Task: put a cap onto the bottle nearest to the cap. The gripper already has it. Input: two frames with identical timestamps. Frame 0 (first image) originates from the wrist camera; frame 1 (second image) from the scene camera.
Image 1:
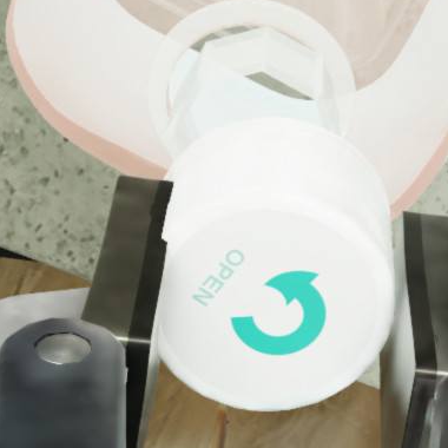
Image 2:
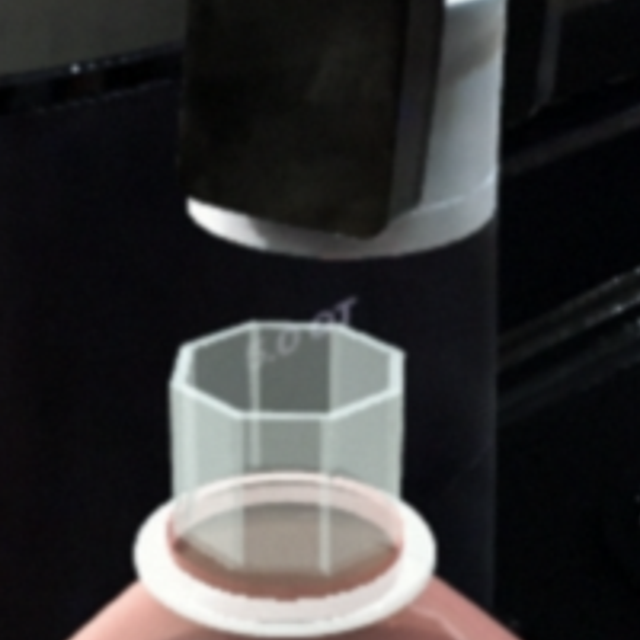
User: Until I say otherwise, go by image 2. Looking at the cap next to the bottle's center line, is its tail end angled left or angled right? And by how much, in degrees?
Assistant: Right, 1°

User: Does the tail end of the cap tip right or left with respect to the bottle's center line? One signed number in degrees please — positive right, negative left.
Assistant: 1

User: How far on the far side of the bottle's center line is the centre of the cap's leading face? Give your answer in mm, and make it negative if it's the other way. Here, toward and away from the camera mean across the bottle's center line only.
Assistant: 1.9

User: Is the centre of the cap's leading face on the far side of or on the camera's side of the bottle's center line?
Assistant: Far side

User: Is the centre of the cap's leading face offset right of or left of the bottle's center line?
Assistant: Right
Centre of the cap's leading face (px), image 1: (273, 222)
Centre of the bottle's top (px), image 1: (253, 145)
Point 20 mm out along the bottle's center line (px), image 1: (246, 201)
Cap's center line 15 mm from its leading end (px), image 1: (269, 274)
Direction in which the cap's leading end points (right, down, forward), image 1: [-0.06, -0.36, 0.93]
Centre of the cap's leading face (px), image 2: (340, 202)
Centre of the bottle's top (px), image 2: (289, 368)
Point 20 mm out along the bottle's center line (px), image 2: (290, 183)
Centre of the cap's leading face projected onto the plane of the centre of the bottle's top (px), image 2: (337, 360)
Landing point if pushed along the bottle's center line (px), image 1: (277, 172)

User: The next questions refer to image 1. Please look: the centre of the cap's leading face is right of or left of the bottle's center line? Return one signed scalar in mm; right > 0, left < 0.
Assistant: 3.7

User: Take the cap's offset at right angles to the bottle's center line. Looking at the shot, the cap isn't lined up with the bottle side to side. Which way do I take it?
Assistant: Left
